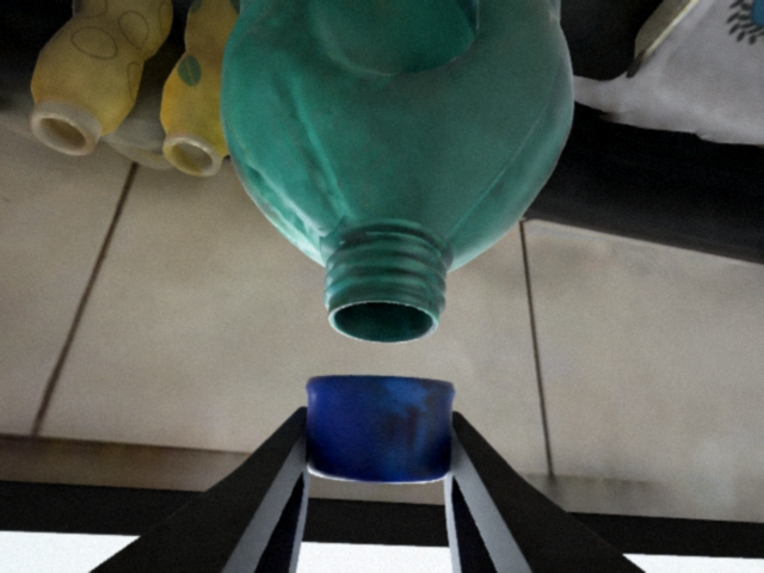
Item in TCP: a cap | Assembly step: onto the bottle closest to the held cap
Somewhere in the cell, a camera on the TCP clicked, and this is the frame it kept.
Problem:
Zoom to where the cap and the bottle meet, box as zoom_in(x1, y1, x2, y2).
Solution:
zoom_in(230, 273, 530, 573)
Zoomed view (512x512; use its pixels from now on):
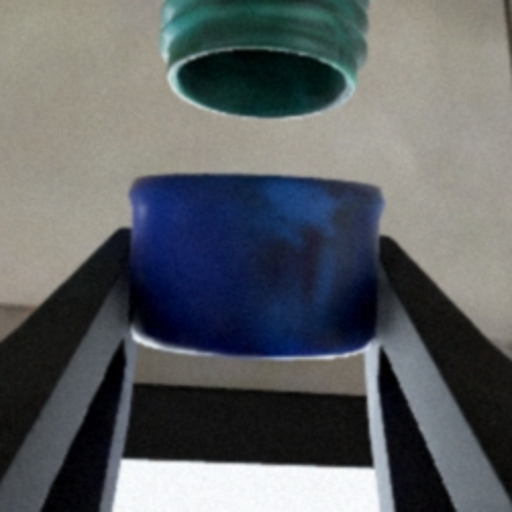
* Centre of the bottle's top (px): [261, 86]
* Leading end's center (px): [257, 185]
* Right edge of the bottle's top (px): [356, 91]
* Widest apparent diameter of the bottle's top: 190 px
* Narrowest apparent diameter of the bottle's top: 74 px
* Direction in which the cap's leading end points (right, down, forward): [0.04, -0.96, 0.28]
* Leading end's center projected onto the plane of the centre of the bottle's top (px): [261, 92]
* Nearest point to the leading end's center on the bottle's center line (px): [256, 180]
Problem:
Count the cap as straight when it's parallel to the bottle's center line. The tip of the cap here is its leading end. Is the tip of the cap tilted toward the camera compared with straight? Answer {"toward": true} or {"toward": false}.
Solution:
{"toward": true}
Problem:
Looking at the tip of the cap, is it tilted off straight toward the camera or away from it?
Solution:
Toward
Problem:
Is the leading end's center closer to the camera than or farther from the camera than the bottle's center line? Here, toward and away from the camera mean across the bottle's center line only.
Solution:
Farther
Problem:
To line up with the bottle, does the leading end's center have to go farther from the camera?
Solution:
No
